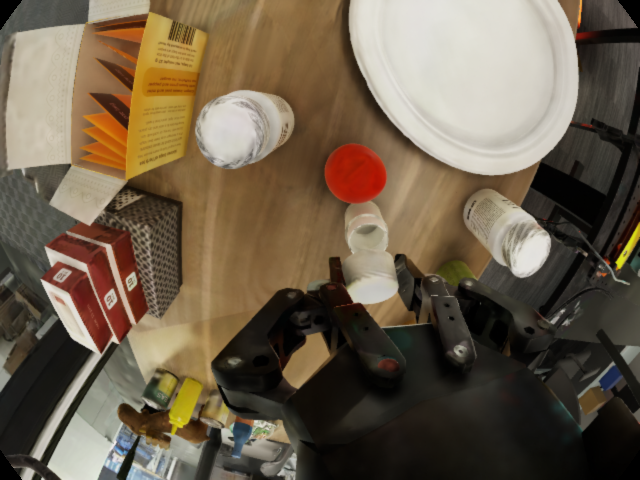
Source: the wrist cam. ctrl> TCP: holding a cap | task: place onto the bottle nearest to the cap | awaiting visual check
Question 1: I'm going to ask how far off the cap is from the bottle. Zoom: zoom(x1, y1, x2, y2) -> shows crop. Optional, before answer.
zoom(300, 210, 420, 330)
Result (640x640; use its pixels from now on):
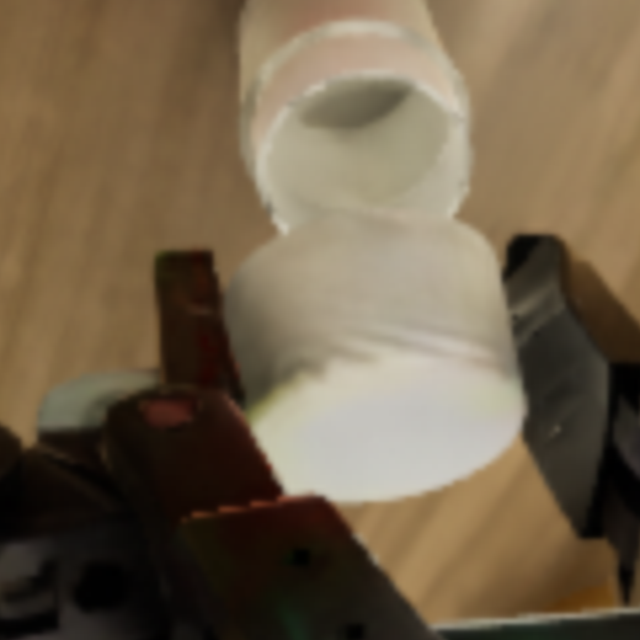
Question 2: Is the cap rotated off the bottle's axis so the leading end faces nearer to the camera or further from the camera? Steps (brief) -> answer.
If it were straight, the cap would be seen about 34° from end-on
It's seen about 56° from end-on
Its tail end leans 56 - 34 = 22° further from the camera, so its leading end points nearer to the camera
Answer: nearer
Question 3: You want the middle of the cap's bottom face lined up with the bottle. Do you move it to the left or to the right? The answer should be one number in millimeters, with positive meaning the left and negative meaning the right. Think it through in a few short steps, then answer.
Leading end at (361, 293), bottle at (365, 170)
Gap along the axis ≈ 28.8 mm
Pushed straight on, it lands at (342, 175)
Its miss has a component of 23.3 px to the left
Scale that way ≈ 7.37 px/mm
Offset = 23.3 / 7.37 = 3.2 mm
Answer: -3.2
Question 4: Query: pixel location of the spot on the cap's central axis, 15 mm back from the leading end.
(379, 404)
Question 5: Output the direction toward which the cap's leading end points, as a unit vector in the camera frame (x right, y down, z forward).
[-0.03, -0.76, 0.64]
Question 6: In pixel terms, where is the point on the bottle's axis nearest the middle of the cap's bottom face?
(387, 288)
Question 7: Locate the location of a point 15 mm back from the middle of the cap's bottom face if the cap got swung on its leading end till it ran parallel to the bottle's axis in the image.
(373, 370)
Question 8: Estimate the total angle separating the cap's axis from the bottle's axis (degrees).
22
